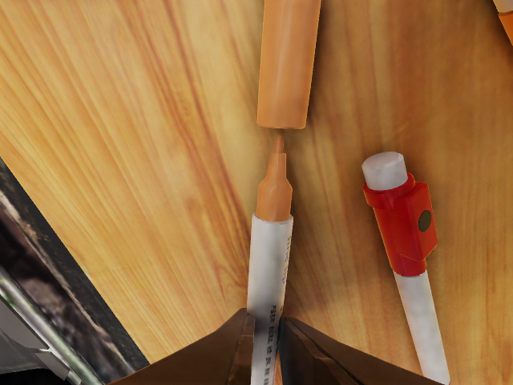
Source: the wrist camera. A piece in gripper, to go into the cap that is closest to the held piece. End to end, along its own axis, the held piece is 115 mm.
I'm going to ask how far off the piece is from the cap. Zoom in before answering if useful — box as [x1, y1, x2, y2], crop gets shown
[200, 110, 340, 250]
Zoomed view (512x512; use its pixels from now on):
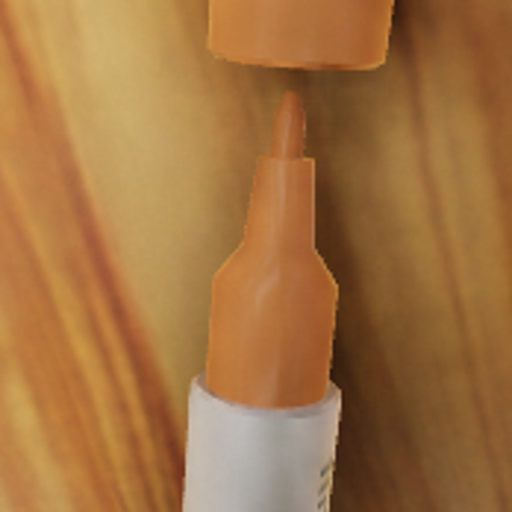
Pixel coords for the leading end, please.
[292, 92]
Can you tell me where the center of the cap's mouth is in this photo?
[295, 61]
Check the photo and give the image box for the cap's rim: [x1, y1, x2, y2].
[220, 54, 371, 69]
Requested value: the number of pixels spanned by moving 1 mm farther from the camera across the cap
1.0
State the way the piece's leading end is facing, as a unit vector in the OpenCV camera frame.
[0.06, -0.96, -0.27]
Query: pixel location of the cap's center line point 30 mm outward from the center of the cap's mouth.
[261, 419]
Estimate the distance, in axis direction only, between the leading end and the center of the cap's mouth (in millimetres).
2.4
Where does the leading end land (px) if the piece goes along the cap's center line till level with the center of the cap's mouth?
[295, 59]
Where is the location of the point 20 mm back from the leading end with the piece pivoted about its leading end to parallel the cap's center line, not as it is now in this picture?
[269, 330]
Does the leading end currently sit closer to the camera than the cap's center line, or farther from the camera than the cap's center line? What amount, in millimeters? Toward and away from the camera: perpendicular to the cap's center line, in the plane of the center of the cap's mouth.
Hard to tell from this view: somewhere between 3.0 mm closer and 10.0 mm farther. I'd look again from closer, or from another side.
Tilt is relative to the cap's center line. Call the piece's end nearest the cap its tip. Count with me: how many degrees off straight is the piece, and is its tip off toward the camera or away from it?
6 degrees, away from the camera.
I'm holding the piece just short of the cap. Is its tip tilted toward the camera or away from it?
Away from the camera.
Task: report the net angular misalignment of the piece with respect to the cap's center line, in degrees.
6
